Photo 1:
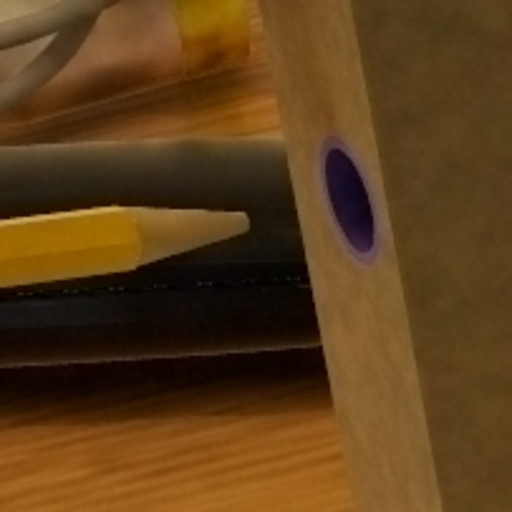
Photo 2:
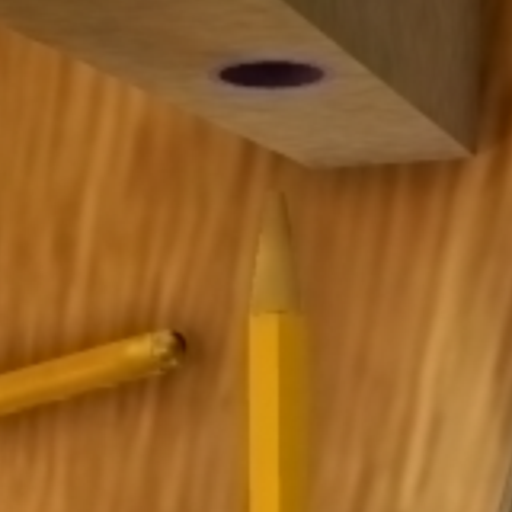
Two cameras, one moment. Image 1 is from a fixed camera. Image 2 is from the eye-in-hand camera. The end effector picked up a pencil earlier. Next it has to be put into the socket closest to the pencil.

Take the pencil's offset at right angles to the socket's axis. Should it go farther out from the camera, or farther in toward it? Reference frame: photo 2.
Farther out from the camera, 1.8 mm.
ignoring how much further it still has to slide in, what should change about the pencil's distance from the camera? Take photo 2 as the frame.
make it farther
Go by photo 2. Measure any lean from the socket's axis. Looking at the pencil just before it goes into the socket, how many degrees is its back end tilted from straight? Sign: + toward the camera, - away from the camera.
+12°
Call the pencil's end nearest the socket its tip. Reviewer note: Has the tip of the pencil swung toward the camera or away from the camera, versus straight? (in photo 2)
The tip has swung 12° away from the camera.
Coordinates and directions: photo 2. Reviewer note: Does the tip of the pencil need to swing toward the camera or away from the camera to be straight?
The tip needs to swing 12° toward the camera.
